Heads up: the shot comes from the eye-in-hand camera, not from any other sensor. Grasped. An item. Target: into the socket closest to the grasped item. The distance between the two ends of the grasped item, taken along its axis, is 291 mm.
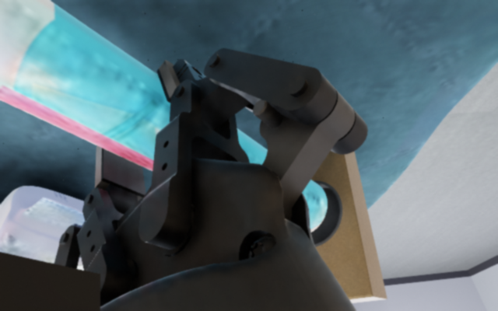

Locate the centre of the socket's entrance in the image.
(310, 213)
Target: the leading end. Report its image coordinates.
(302, 209)
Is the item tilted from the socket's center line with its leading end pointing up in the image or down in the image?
Down
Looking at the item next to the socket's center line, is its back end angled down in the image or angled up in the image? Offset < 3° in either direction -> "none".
Up
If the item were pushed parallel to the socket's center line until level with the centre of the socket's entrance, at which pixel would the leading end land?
(310, 212)
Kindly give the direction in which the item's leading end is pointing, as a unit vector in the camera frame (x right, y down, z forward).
[0.65, 0.42, 0.63]
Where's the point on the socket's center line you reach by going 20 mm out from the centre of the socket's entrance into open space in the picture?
(295, 206)
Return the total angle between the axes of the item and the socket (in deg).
4°
